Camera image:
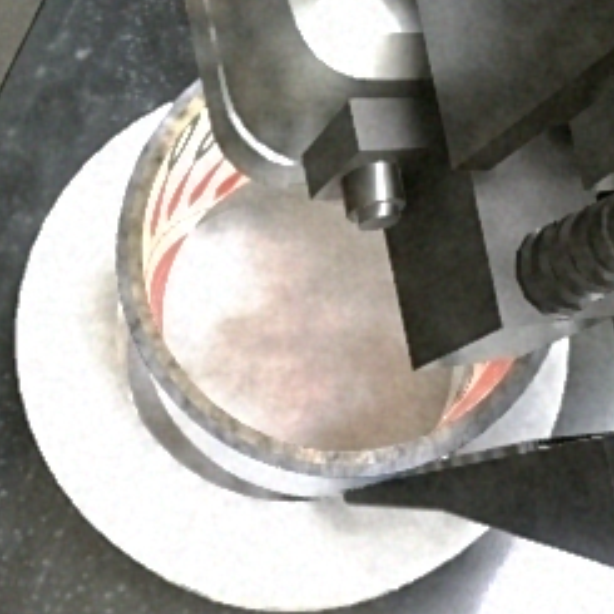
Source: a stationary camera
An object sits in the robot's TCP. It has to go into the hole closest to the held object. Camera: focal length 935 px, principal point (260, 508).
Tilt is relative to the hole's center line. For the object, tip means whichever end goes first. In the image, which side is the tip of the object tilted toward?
Left

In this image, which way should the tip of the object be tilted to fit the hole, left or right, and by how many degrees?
Right, 3 degrees

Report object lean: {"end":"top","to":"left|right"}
{"end":"top","to":"right"}

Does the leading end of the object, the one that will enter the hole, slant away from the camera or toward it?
away

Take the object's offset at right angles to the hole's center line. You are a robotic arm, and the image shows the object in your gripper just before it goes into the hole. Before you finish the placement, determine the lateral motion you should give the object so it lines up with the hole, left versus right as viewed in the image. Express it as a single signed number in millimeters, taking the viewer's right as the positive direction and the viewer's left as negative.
-6.6 mm
